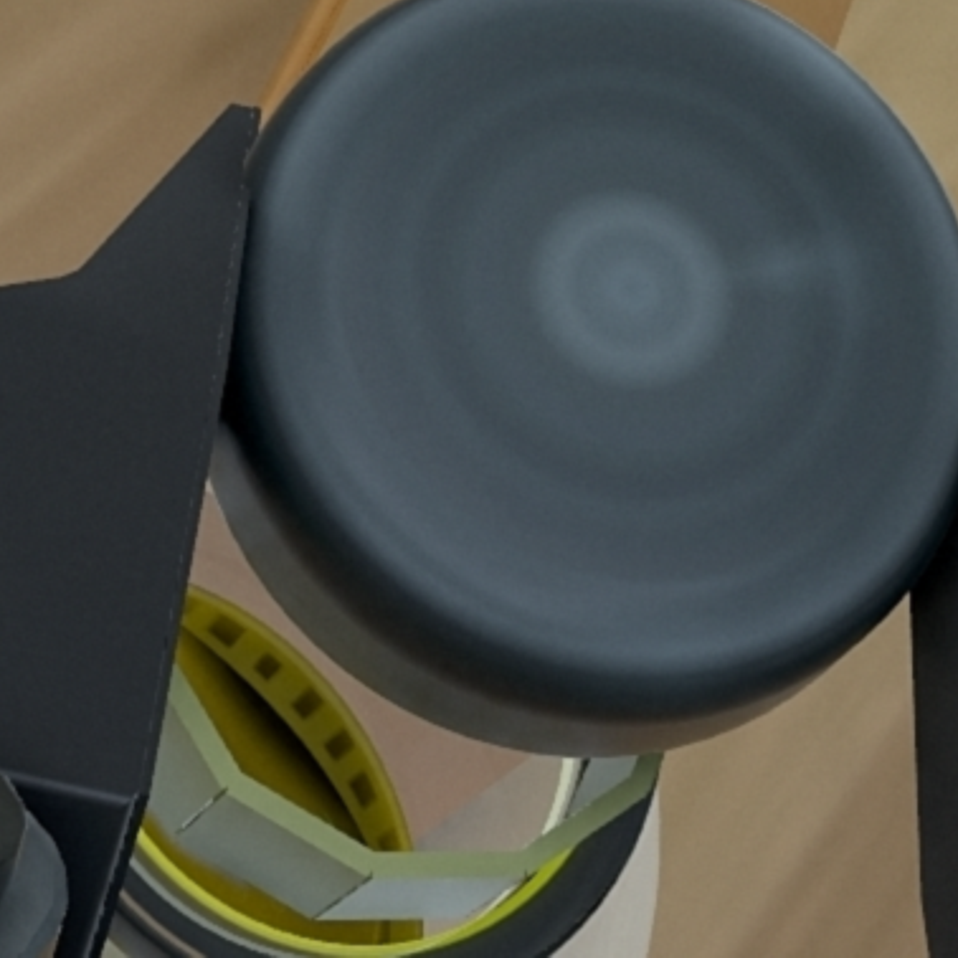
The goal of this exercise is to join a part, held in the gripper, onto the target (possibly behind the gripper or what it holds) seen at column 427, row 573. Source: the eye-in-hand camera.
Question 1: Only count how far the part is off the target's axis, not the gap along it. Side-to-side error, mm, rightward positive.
1.6 mm
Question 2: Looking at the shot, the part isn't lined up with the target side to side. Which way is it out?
Right
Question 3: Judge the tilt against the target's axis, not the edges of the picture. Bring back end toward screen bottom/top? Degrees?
Toward screen top, 5.3°
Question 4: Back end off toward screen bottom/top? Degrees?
Toward screen bottom, 5.3°
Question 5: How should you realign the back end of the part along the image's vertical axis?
Tilt it up
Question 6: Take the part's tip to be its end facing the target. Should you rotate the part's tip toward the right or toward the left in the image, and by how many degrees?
Toward the left, 9.4°
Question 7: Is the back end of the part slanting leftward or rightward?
It slants leftward.
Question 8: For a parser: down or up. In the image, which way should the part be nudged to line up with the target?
down
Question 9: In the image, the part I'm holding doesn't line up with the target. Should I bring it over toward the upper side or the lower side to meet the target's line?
lower
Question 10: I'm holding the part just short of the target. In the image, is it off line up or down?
up
